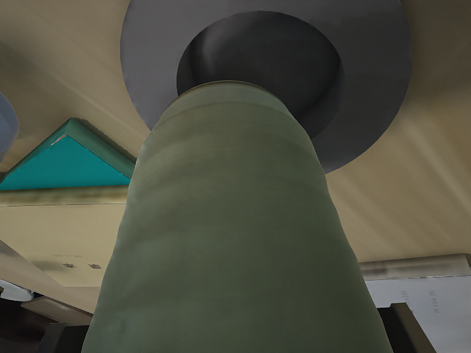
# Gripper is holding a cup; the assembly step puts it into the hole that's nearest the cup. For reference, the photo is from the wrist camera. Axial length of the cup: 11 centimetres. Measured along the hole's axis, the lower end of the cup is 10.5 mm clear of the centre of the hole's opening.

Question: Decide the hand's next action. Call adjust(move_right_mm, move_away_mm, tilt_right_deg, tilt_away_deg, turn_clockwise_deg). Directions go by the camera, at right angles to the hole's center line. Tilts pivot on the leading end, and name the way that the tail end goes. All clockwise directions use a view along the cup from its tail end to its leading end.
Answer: adjust(11.0, -18.5, -11, 2, 0)
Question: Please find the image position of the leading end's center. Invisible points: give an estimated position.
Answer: [224, 135]
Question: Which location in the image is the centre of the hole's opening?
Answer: [257, 95]
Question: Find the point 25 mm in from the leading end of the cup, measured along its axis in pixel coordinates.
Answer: [226, 174]
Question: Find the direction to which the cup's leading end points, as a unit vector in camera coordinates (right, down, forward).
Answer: [-0.06, -0.74, 0.67]
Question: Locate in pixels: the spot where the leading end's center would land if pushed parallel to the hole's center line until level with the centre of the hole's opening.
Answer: [228, 121]
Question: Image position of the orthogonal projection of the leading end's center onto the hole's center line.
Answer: [255, 109]
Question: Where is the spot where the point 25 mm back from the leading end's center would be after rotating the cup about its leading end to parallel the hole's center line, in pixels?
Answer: [215, 174]
